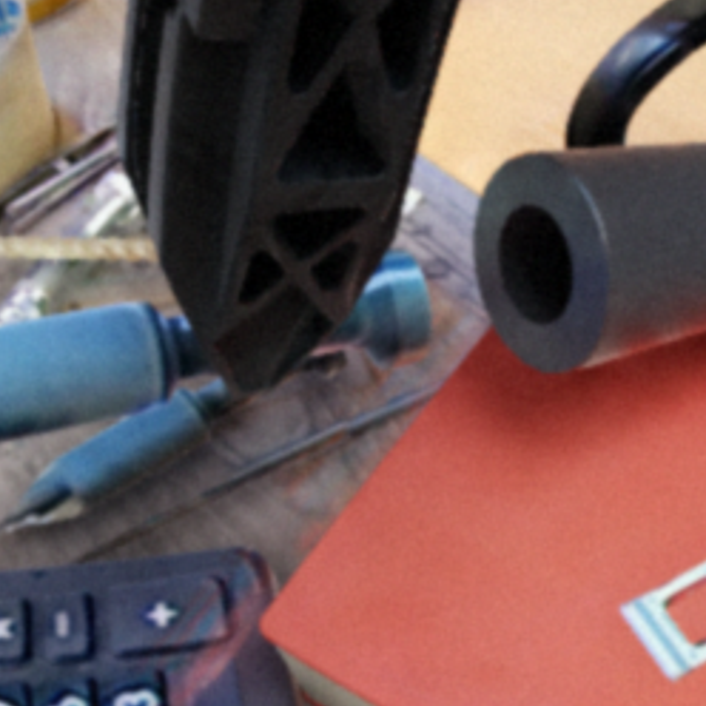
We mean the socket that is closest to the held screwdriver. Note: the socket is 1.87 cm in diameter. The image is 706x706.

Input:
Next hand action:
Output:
Tilt the held screwdriver's tail end 3 deg towards the camera, pivoting on its leading end. Move the held screwdriver 2 mm up in the image and 10 mm towards the camera. Then slide it straight in.
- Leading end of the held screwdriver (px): (405, 304)
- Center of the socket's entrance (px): (533, 265)
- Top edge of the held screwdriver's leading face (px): (395, 246)
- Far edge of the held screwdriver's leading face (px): (384, 307)
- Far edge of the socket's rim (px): (500, 271)
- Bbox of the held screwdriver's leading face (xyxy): [382, 246, 432, 361]
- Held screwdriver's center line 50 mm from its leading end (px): (75, 367)
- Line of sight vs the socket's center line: 54 deg
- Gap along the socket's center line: 18 mm
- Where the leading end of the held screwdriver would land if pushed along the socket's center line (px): (501, 285)
